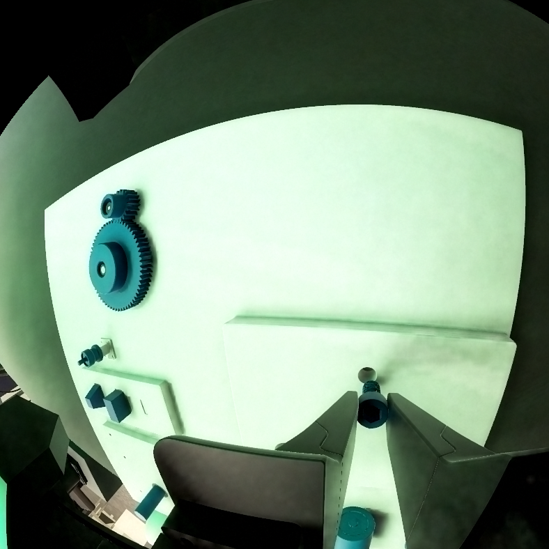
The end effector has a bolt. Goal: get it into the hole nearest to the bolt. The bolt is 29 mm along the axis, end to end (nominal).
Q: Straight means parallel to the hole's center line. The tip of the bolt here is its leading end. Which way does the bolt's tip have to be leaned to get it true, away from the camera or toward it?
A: Toward
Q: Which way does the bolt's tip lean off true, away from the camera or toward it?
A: Away
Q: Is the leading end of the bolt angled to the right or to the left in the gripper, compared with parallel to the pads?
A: Right
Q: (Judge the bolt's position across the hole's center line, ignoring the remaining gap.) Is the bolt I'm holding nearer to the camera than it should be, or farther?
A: It's farther than it should be.
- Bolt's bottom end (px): (371, 388)
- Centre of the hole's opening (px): (367, 375)
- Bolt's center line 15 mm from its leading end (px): (371, 400)
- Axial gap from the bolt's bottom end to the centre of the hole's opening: 0.41 cm
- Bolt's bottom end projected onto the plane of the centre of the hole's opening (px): (371, 383)
